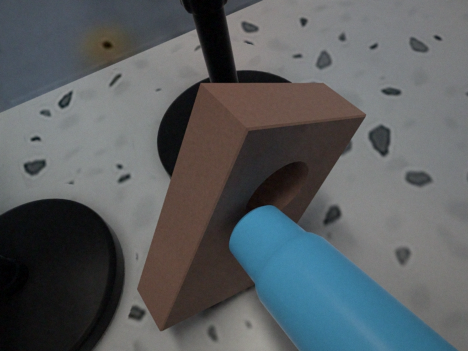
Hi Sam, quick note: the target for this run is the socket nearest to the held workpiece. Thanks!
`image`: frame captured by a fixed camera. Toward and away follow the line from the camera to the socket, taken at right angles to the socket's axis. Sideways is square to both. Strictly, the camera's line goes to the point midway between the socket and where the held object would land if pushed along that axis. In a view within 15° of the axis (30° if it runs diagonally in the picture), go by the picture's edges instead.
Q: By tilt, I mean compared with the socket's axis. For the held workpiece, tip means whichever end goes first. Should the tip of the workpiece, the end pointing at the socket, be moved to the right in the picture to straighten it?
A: Yes

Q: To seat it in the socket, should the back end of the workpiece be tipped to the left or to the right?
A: left

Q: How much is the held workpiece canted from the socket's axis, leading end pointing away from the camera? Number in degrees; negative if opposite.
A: 8
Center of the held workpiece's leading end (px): (252, 228)
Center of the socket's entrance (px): (277, 193)
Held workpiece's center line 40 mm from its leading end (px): (335, 313)
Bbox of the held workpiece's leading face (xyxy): [226, 202, 276, 252]
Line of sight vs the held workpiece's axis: 60 degrees
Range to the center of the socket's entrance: 14.0 cm
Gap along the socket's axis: 6.0 mm
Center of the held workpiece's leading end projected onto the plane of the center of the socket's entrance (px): (242, 216)
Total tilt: 9 degrees
